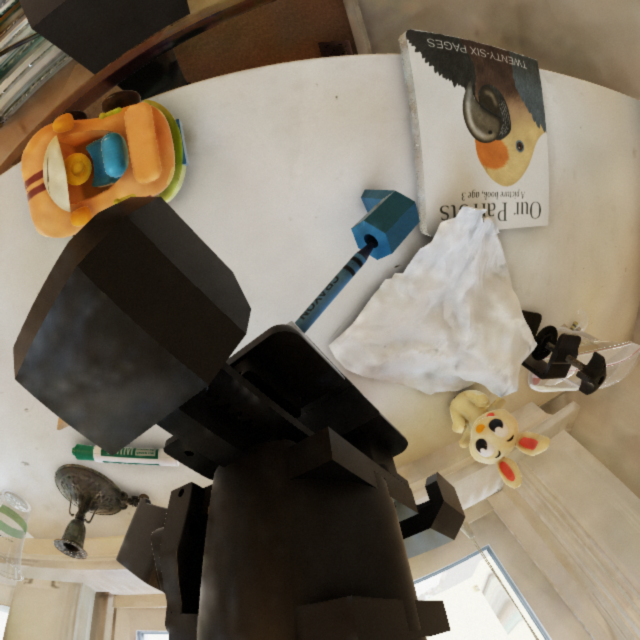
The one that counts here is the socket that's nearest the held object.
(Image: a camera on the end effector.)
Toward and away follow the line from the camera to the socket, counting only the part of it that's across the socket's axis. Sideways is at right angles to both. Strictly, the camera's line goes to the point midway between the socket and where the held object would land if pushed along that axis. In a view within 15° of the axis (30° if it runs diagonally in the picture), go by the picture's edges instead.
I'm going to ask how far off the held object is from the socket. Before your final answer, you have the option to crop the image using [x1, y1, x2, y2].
[330, 210, 430, 310]
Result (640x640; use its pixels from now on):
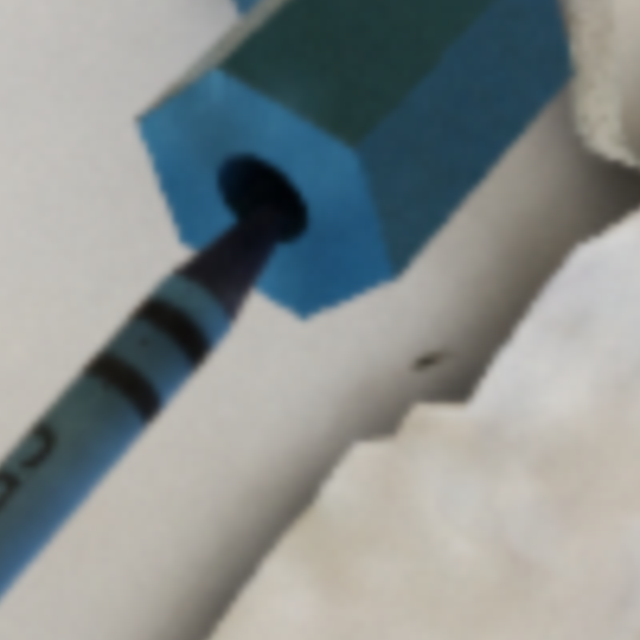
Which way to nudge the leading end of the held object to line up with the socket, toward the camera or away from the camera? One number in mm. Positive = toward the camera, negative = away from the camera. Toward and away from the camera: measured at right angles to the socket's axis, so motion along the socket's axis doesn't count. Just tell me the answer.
0.2
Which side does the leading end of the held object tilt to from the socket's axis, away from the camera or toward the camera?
toward
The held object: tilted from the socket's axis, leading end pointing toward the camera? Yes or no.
yes
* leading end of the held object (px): [273, 216]
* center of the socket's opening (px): [262, 199]
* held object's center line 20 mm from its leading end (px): [146, 362]
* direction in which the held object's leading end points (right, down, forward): [0.63, -0.74, 0.23]
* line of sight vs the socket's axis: 52.0°
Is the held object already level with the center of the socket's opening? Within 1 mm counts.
yes
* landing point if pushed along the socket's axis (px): [276, 213]
